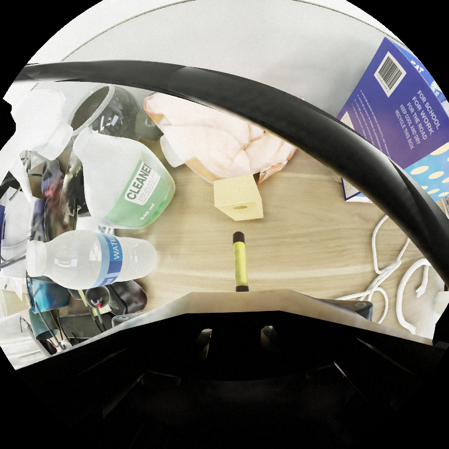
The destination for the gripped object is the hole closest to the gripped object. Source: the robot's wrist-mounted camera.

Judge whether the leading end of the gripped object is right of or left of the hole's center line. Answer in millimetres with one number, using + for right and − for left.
-4
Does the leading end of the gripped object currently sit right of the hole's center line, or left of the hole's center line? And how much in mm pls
left, 4 mm
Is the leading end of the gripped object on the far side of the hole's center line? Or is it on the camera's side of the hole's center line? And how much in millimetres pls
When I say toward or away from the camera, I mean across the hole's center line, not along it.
Hard to tell from this view: probably between 3 mm to the camera's side and 15 mm to the far side. I'd look again from closer, or from another side.
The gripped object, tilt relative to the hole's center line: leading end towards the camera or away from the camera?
away
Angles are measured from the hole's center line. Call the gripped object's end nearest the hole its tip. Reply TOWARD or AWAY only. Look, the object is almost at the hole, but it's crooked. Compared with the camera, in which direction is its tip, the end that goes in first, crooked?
AWAY
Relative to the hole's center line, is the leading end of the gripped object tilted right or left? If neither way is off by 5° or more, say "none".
none
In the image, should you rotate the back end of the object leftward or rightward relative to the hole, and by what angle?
Rightward, 2°
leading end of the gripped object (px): (238, 233)
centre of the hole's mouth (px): (240, 207)
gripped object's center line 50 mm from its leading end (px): (238, 277)
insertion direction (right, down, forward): [-0.06, -0.98, 0.18]
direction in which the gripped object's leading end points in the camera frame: [0.02, -0.83, 0.56]
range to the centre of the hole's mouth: 19.4 cm
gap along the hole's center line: 28 mm
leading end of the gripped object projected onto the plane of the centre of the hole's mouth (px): (236, 208)
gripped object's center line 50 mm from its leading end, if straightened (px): (241, 279)
